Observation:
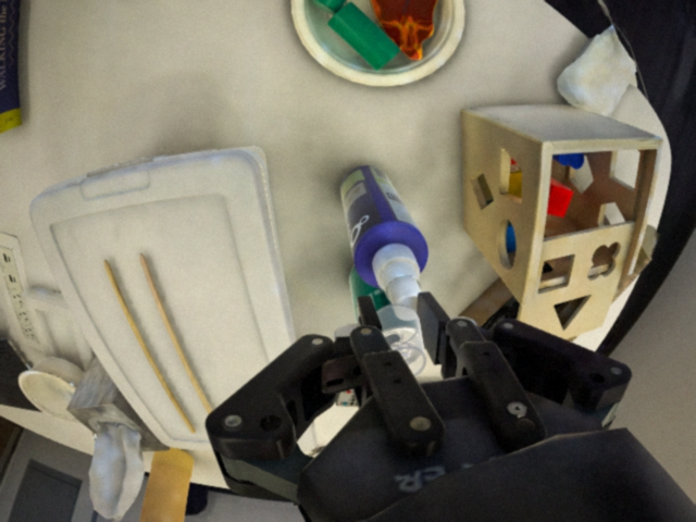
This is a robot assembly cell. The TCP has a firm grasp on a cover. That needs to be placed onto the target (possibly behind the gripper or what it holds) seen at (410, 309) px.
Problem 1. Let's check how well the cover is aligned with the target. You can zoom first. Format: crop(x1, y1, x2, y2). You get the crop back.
crop(320, 280, 450, 410)
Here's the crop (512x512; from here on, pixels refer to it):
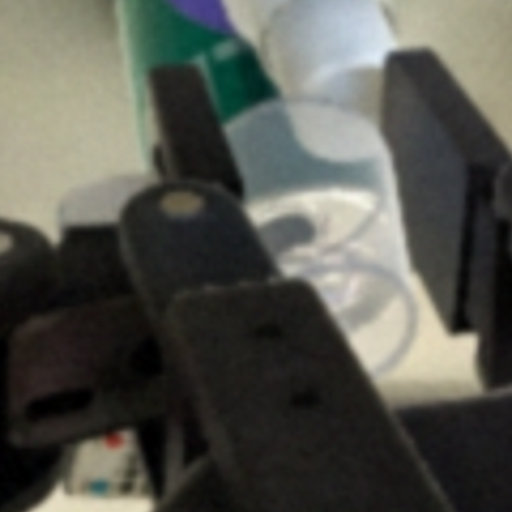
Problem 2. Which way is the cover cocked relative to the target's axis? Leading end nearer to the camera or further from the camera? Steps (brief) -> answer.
If it were straight, the cover would be seen about 45° from end-on
It's seen about 34° from end-on
Its rear end leans 45 - 34 = 11° nearer to the camera, so its leading end points further from the camera
Answer: Further
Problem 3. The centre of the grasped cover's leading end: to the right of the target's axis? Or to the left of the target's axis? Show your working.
Leading end at (293,181), target at (356,116)
Gap along the axis ≈ 10.7 mm
Pushed straight on, it lands at (278,127)
Its miss has a component of 78.1 px to the left
Scale that way ≈ 7.35 px/mm
Offset = 78.1 / 7.35 = 10.6 mm
Answer: Left
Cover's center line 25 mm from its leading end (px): (326,297)
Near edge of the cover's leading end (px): (265,100)
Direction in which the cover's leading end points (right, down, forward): [-0.03, -0.37, 0.93]
